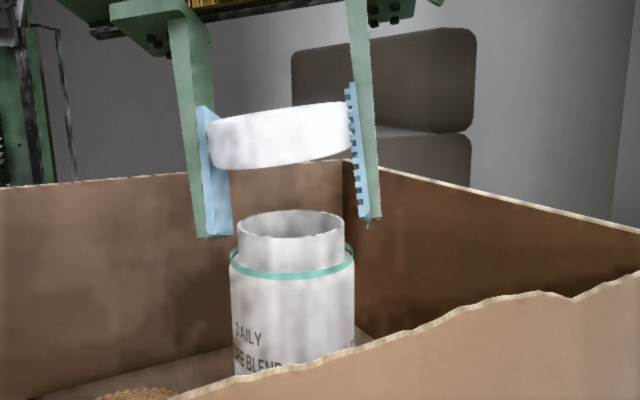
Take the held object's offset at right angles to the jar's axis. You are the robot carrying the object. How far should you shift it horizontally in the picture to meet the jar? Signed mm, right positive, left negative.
+1.9 mm
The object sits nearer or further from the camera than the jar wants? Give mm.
Nearer, 16.4 mm.
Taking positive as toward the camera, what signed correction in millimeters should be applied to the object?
-16.4 mm
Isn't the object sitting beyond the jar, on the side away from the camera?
No
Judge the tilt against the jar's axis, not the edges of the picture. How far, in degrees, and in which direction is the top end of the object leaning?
7° to the left
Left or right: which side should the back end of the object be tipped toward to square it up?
Right
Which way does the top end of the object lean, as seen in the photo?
Left
